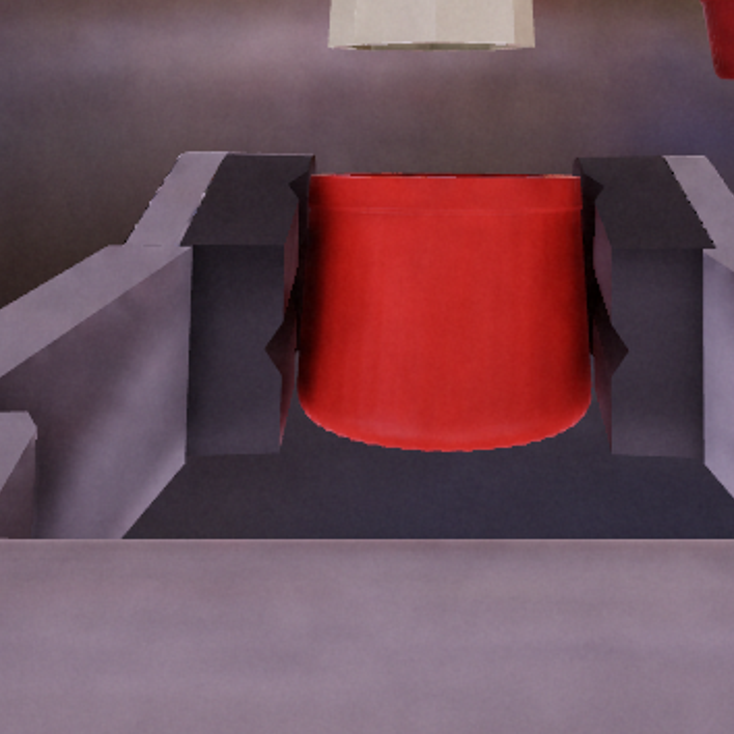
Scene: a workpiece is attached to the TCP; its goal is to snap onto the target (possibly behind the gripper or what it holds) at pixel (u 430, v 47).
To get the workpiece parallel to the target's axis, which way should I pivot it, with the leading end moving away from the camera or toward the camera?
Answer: Toward
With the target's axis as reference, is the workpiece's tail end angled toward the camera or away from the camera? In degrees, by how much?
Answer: Toward, 5°
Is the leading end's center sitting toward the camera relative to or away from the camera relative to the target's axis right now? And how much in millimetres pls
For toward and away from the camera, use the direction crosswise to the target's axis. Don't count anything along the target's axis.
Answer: Unclear from this view: probably between 6.0 mm toward and 16.0 mm away. I'd look again from closer, or from another side.
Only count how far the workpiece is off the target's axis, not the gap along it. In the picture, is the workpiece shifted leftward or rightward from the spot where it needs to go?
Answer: It's shifted rightward.
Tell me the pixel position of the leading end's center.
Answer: x=444, y=175
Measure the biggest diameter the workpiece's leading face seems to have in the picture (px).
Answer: 275 px
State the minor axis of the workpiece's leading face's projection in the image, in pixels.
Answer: 5 px
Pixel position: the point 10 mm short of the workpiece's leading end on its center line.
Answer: x=444, y=288
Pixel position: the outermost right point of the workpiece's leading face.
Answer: x=580, y=175
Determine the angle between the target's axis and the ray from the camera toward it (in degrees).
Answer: 87°
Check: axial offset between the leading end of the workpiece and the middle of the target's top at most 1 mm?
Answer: No
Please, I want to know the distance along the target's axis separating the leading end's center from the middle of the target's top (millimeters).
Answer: 13.1 mm
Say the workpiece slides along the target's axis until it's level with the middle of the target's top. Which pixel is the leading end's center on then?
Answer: x=444, y=47
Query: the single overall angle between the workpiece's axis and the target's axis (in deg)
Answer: 5°
